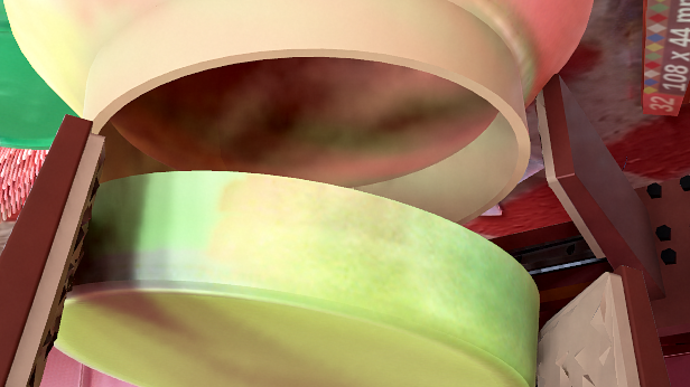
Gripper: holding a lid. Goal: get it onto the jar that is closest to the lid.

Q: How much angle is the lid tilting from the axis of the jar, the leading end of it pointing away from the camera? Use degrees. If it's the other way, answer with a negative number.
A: -0.5
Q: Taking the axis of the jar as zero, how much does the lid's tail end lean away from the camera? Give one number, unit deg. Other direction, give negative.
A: 0.5
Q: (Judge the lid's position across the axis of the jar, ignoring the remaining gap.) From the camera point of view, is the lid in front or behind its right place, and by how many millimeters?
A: Behind, 8 mm
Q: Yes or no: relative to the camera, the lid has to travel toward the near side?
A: Yes
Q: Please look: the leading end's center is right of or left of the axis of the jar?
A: left
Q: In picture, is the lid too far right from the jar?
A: No
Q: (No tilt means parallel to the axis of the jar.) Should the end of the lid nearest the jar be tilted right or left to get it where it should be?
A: left
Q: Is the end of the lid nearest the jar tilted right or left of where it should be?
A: right
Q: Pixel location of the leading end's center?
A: [295, 282]
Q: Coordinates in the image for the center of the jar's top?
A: [307, 175]
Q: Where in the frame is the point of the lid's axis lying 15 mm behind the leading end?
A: [280, 366]
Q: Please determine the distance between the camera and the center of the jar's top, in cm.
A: 15.8 cm
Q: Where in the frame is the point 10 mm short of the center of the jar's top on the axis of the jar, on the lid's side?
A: [308, 227]
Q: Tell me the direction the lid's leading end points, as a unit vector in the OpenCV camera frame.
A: [0.14, -0.88, 0.46]
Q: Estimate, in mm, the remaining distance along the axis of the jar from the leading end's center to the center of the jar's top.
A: 17 mm
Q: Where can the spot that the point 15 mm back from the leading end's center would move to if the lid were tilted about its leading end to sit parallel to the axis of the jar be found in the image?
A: [296, 367]
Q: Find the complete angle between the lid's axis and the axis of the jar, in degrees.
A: 10.3°
